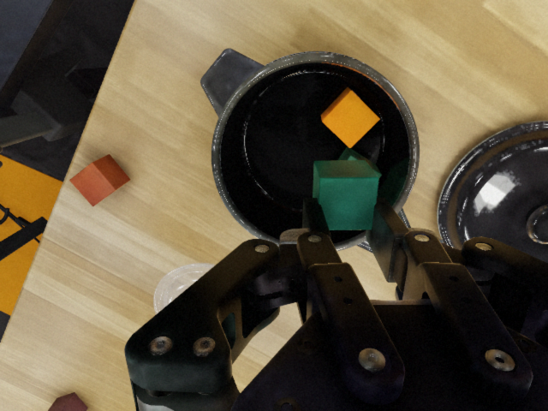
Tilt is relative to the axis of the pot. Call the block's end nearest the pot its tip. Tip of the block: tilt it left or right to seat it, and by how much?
Right by 5°

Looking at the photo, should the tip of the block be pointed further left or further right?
It should be pointed further right.

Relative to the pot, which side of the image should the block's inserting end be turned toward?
Right

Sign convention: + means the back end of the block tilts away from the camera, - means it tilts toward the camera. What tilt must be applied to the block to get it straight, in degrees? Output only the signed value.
-3

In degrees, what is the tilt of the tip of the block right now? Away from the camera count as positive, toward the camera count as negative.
-3°

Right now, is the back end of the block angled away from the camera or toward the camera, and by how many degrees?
Away from the camera, 3 degrees

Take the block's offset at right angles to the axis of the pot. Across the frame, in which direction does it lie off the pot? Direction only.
right

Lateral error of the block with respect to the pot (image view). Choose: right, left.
Right
